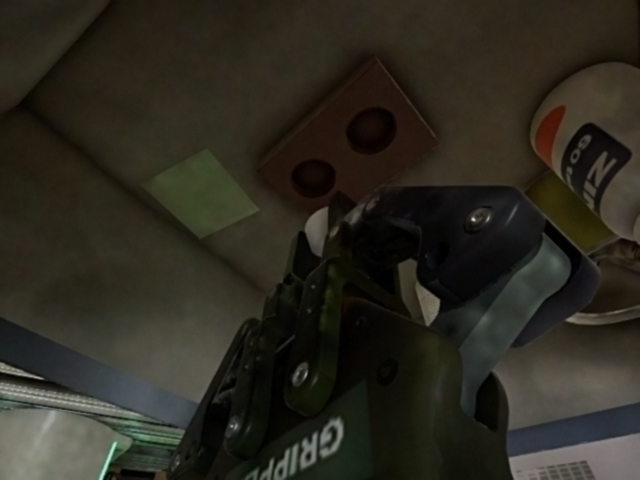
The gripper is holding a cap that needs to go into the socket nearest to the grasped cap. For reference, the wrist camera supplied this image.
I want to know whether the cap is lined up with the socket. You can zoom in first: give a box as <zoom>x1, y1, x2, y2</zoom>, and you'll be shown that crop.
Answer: <zoom>250, 110, 400, 260</zoom>
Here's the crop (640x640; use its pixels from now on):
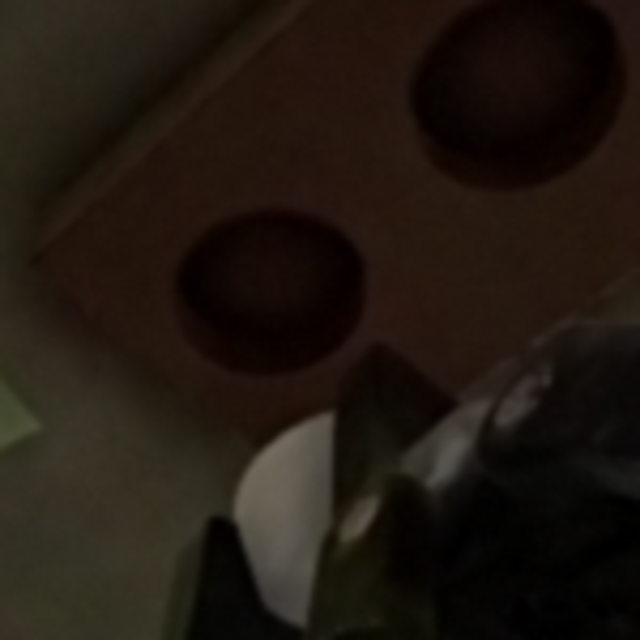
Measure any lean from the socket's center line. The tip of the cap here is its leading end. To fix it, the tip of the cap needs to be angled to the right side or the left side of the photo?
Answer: It needs to be angled to the right side.
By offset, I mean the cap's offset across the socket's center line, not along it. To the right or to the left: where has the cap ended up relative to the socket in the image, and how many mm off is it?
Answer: To the right, 7.5 mm
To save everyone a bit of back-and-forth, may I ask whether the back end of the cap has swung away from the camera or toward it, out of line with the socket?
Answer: Away
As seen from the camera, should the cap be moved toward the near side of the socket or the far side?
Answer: near
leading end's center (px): (336, 485)
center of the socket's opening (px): (269, 296)
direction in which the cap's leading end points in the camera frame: [-0.27, -0.72, 0.64]
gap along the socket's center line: 35.5 mm
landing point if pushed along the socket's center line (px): (326, 314)
